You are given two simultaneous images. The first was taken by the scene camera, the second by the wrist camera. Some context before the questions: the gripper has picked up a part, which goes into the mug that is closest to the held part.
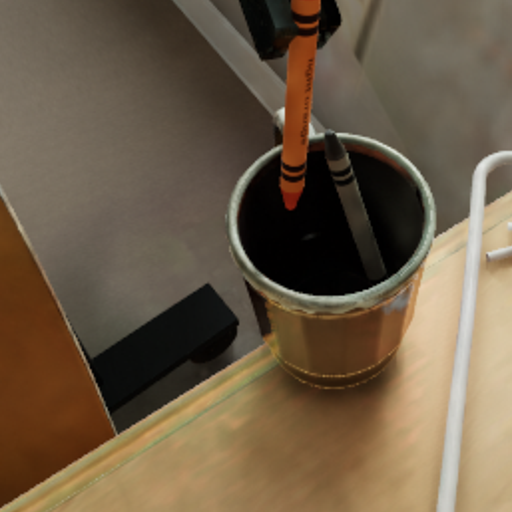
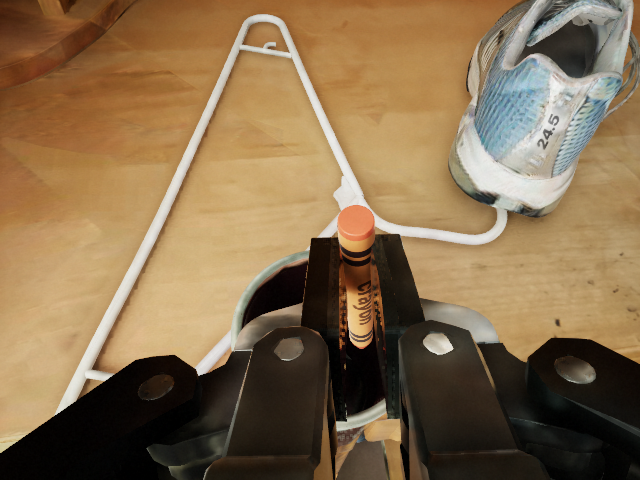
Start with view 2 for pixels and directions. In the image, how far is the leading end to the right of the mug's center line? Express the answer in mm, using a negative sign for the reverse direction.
13.9

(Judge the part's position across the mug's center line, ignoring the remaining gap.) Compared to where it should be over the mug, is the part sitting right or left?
right

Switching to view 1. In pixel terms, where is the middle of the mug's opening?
x=331, y=211

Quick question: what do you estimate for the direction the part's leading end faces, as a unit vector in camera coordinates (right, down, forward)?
[-0.13, 0.74, 0.66]

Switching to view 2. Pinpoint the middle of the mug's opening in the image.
x=328, y=327

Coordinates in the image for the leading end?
x=361, y=344

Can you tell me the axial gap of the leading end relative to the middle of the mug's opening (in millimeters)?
1.0

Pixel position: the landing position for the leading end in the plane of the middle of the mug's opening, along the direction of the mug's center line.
x=361, y=345

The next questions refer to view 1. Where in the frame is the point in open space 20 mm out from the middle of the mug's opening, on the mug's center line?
x=329, y=176

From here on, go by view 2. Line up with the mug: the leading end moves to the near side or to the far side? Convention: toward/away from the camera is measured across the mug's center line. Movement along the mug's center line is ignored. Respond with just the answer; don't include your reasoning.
far side

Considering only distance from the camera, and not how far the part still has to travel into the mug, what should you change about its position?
Move it farther from the camera

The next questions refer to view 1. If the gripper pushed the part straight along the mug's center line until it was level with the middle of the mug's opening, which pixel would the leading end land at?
x=290, y=208

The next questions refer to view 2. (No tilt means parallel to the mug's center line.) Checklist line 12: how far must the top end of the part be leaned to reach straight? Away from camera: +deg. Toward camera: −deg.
8°

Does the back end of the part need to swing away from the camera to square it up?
Yes

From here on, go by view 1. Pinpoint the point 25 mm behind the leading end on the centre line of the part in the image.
x=294, y=155

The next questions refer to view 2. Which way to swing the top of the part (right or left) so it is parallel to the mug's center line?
right

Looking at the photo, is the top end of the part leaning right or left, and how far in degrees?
Left, 7°

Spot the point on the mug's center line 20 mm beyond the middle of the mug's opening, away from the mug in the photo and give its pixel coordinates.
x=333, y=303

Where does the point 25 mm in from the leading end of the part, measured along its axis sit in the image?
x=360, y=322

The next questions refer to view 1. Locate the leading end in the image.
x=290, y=207

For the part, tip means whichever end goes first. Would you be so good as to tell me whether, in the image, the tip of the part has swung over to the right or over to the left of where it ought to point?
It has swung 7° over to the left.
